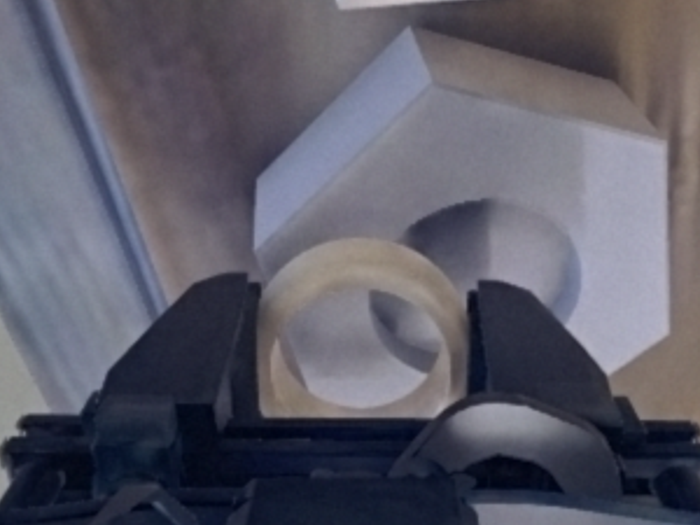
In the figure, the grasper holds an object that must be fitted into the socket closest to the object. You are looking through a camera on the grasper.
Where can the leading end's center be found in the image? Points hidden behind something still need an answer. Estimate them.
(360, 335)
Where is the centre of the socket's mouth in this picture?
(475, 296)
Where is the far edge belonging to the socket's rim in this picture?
(489, 375)
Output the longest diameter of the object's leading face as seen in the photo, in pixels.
209
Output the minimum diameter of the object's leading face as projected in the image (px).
189
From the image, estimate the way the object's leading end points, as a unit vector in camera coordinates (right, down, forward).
[0.00, -0.47, 0.88]
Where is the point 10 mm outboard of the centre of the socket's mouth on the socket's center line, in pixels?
(484, 325)
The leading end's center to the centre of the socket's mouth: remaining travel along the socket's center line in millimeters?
8.4 mm
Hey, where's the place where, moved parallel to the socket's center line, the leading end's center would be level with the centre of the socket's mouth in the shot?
(356, 311)
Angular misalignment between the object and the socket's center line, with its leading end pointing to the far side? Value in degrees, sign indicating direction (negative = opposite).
12.1
